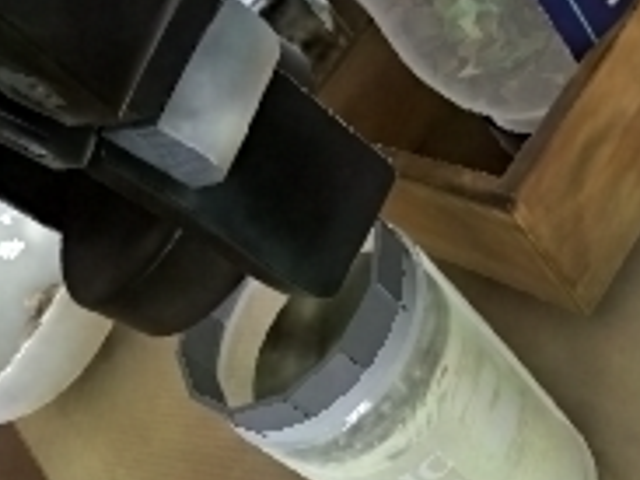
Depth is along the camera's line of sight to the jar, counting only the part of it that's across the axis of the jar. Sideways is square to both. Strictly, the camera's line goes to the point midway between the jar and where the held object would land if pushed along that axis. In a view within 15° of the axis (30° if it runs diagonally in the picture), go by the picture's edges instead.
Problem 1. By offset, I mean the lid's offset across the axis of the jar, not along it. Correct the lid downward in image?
Yes
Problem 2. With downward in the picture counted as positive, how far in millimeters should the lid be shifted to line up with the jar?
+8 mm
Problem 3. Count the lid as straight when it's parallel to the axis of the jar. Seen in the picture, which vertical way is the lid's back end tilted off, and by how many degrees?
Down, 10.4°
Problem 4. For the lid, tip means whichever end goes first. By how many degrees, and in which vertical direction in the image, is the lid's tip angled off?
10.4° up
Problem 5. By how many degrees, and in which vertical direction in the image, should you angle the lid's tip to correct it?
10.4° down
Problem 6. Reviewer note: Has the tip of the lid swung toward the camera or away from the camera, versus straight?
The tip has swung 2.6° toward the camera.
